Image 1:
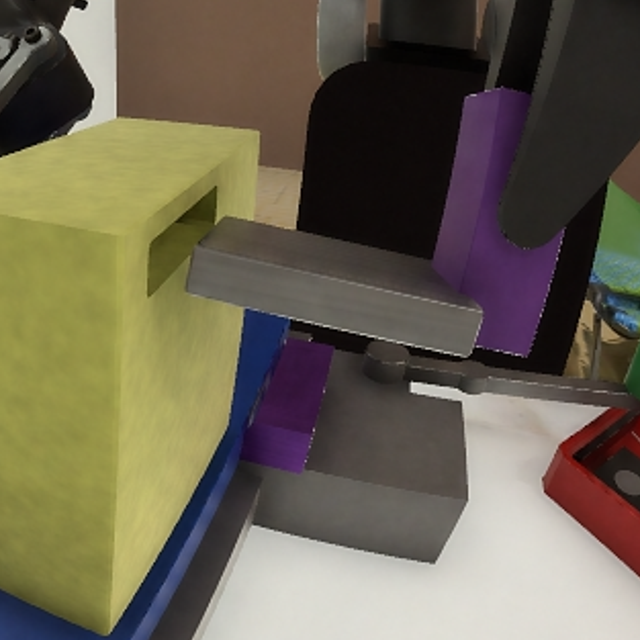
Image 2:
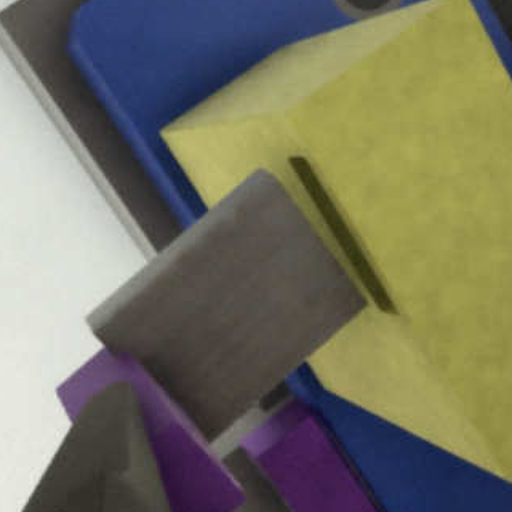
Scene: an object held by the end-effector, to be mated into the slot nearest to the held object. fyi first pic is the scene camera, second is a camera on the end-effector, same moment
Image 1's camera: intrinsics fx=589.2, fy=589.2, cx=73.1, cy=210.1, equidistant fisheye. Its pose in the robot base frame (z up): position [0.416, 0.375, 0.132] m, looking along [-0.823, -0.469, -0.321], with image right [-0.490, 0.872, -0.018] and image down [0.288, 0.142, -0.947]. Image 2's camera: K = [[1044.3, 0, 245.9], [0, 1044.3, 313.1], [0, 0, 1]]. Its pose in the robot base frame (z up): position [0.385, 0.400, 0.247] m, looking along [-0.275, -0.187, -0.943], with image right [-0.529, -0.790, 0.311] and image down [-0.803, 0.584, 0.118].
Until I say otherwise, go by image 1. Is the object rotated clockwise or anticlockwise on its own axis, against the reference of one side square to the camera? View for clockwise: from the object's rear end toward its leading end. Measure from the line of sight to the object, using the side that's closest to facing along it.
Anticlockwise

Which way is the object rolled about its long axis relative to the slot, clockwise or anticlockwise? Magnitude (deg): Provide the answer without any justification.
Clockwise, 11 deg

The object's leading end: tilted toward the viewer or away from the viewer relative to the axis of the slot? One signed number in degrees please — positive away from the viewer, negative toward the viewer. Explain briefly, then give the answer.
If it were straight, the object would be seen about 75° from end-on
It's seen about 84° from end-on
Its rear end leans 84 - 75 = 9° away from the viewer, so its leading end points toward the viewer
So: -9

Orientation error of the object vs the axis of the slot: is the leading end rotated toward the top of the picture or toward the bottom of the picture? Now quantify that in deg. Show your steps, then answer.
Leading end at (205, 247)
30 mm back along its center line: (423, 296)
If it were straight, that would be at (432, 286)
The difference has a component of 12.4 px toward the bottom of the picture
At about 8.01 px/mm, that's 12.4 / 8.01 = 1.5 mm
Its rear end leans asin(1.5 / 30) = 3° that way, so its leading end points toward the top of the picture
So: Up, 3 deg

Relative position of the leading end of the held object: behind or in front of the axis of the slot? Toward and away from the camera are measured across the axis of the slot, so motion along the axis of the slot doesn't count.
In front

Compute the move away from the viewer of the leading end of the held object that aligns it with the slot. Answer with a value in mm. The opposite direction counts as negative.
2.1
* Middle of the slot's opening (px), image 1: (187, 234)
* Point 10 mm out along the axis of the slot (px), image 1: (258, 245)
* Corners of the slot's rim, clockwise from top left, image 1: (148, 243), (218, 183), (215, 227), (146, 300)
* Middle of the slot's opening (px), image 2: (344, 237)
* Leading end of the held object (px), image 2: (316, 236)
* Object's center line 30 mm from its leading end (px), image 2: (164, 369)
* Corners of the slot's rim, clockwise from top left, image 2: (286, 156), (304, 156), (401, 317), (380, 311)
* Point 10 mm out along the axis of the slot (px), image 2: (292, 275)
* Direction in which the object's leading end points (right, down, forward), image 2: [0.75, -0.66, 0.06]
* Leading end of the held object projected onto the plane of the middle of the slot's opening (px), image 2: (334, 223)
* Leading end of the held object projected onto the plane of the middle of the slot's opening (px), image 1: (181, 243)

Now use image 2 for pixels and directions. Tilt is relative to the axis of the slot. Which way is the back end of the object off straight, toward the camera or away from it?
Away from the camera, by 7°.

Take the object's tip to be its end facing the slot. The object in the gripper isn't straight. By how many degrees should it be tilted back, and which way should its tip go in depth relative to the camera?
7°, tip away from the camera
